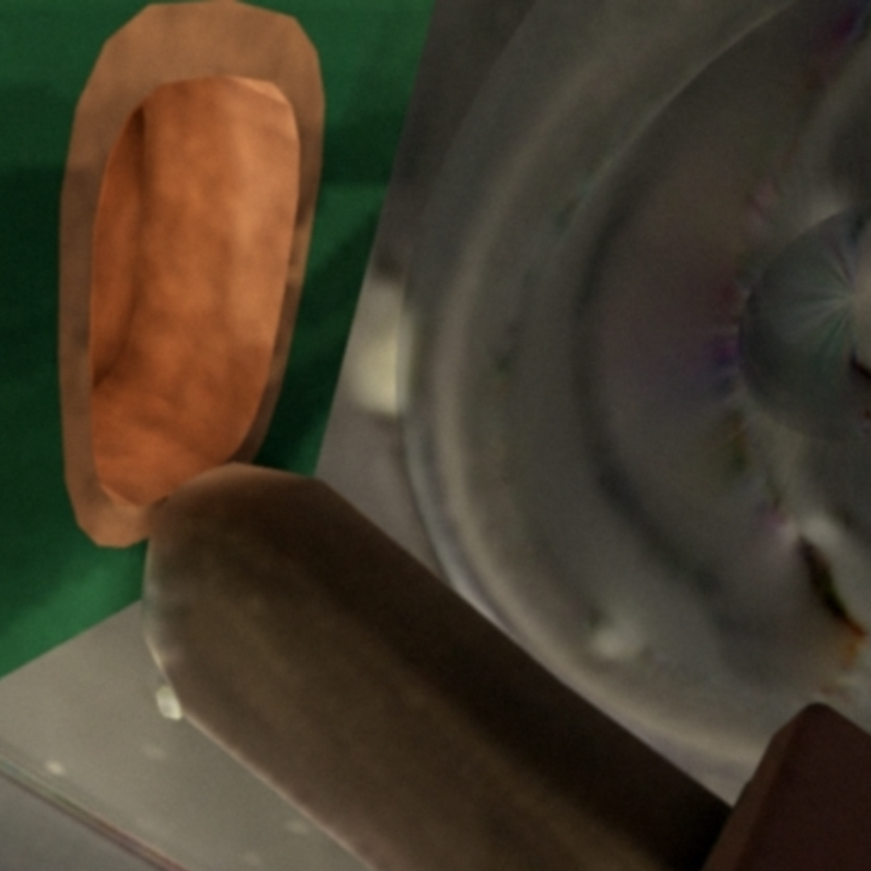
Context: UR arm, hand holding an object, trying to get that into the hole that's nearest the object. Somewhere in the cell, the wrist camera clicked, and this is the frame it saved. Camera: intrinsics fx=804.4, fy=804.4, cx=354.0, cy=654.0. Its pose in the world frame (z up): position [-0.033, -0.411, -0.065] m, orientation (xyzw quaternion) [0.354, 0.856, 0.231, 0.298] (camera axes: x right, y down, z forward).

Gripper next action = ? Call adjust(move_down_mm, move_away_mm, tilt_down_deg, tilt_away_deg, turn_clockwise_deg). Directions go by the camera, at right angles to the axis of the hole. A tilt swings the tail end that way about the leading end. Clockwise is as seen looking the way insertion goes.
adjust(-15.4, -13.8, -5, 0, 0)
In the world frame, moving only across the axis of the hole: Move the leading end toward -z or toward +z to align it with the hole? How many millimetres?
+z, 0.8 mm
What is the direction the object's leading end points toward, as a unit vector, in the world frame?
[0.32, -0.90, -0.30]
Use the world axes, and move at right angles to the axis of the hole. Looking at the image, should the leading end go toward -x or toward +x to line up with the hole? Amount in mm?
-x, 18.8 mm
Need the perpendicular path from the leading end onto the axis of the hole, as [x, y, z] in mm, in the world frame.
[-18.8, -8.4, 0.8]
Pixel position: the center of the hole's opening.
[197, 319]
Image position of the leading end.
[185, 549]
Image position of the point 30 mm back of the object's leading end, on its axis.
[454, 772]
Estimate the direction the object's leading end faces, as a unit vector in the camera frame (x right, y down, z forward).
[-0.75, -0.61, 0.26]
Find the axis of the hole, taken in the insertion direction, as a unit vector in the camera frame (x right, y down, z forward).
[-0.80, -0.54, 0.27]
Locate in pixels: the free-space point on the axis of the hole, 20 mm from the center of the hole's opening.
[437, 456]
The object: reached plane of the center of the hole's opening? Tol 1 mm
yes
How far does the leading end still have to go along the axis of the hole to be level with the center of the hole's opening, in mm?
0.3 mm
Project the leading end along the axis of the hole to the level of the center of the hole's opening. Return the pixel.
[182, 547]
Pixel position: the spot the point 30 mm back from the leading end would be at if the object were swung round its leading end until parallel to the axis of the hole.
[474, 745]
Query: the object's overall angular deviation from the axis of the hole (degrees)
5°
